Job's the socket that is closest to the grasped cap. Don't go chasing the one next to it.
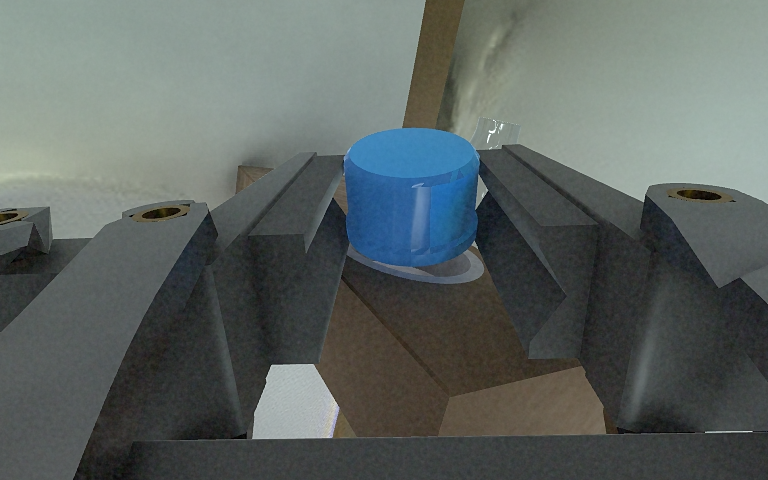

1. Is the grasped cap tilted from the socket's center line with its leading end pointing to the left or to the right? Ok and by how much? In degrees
11° right
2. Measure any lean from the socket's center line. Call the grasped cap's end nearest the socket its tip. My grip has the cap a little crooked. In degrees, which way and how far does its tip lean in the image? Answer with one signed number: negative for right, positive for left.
-11°
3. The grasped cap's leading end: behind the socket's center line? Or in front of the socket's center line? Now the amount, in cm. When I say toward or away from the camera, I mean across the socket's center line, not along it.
1.5 cm in front
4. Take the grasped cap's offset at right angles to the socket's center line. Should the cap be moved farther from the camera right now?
Yes
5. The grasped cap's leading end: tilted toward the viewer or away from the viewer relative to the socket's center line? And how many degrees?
18° away
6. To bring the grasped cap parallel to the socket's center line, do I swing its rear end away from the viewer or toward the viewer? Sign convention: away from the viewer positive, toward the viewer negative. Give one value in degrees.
18
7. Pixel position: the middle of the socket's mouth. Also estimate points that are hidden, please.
(408, 248)
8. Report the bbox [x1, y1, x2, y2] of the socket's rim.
[346, 226, 470, 276]
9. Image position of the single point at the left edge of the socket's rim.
(347, 234)
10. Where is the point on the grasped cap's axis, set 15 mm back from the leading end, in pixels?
(411, 173)
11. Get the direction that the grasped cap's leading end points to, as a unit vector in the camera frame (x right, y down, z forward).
[0.04, 0.82, 0.57]
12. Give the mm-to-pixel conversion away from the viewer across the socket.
1.1
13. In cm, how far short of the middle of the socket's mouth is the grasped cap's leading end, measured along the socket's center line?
1.1 cm
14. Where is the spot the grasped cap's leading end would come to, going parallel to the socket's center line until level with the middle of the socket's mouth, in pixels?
(401, 266)
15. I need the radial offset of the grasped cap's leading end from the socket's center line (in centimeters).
1.5
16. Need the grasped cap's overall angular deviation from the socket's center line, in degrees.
21
